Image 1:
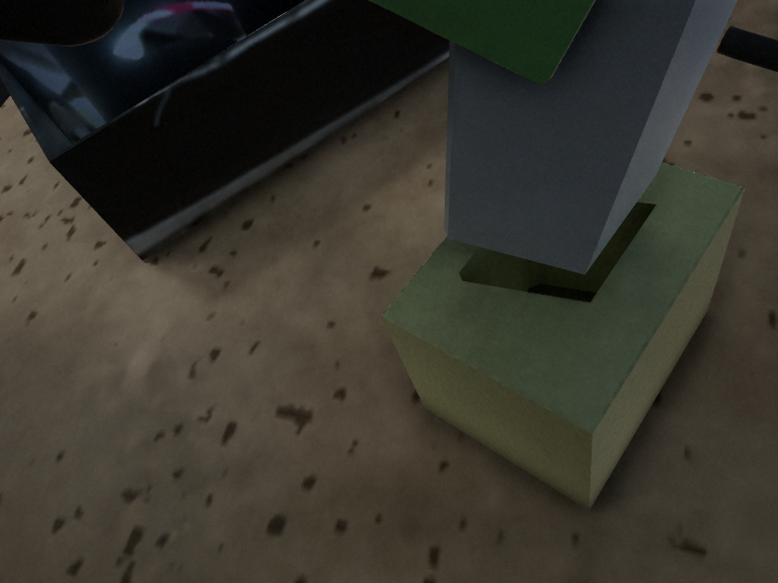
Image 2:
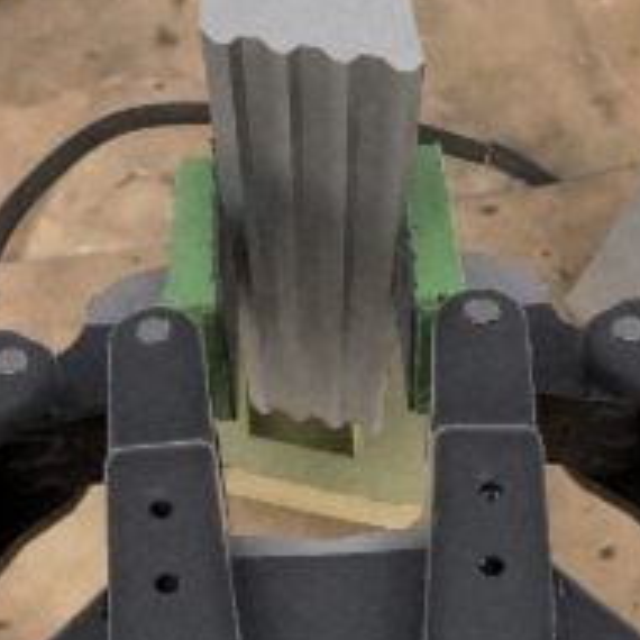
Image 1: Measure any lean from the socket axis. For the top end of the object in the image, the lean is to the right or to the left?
right

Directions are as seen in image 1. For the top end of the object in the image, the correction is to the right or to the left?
left

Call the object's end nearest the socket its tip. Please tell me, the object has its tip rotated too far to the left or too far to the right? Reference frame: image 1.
Too far to the left.

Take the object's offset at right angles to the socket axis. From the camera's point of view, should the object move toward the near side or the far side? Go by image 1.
Toward the far side.

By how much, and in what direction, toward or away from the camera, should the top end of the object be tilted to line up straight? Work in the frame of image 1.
4° away from the camera

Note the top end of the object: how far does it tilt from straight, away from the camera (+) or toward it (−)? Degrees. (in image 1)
-4°

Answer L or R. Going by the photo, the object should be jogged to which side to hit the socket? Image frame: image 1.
R
